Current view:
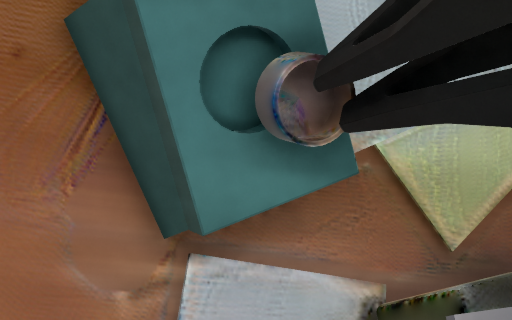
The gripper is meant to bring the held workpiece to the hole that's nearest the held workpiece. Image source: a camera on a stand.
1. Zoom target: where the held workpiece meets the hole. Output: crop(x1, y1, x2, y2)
crop(90, 0, 390, 300)
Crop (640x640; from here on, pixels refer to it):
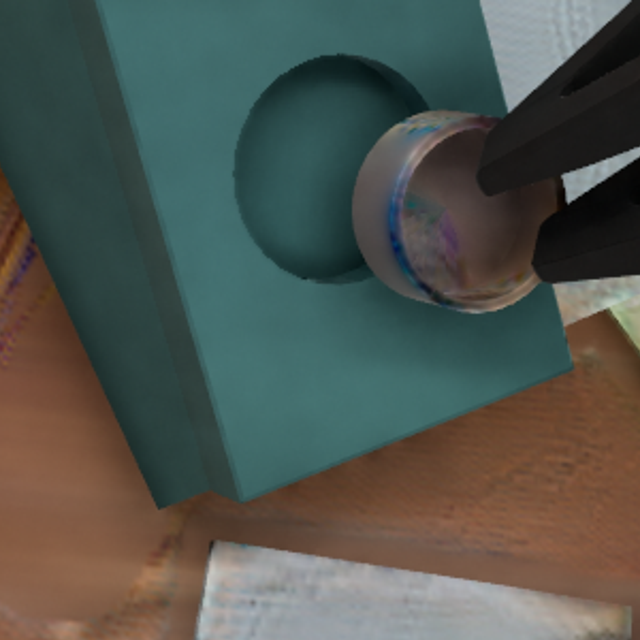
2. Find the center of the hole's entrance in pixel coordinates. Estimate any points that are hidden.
(340, 170)
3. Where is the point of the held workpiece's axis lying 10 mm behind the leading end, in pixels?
(471, 213)
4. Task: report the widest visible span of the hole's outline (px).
231 px
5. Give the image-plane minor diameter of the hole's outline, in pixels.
208 px
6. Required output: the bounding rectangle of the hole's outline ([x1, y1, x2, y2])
[234, 55, 442, 284]
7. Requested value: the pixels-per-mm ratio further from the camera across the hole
6.5
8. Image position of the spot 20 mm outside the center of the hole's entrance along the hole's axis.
(402, 181)
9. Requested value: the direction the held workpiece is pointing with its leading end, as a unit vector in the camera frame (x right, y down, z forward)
[-0.41, -0.13, 0.90]
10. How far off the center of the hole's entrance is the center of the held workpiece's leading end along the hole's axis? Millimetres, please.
5.5 mm
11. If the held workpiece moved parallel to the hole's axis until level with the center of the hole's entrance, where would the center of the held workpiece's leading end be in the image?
(422, 203)
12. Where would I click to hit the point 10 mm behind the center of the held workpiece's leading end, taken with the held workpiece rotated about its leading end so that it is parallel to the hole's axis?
(472, 212)
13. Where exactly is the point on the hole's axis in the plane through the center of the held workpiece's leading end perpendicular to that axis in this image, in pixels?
(356, 173)
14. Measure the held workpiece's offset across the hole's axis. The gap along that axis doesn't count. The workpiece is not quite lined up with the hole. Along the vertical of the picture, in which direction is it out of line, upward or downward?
Downward
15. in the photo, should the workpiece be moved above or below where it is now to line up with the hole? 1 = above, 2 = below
1
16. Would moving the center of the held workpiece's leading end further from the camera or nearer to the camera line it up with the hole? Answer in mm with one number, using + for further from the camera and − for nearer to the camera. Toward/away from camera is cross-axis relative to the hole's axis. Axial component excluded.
-13.4
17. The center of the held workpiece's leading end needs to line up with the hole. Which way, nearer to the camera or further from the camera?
Nearer
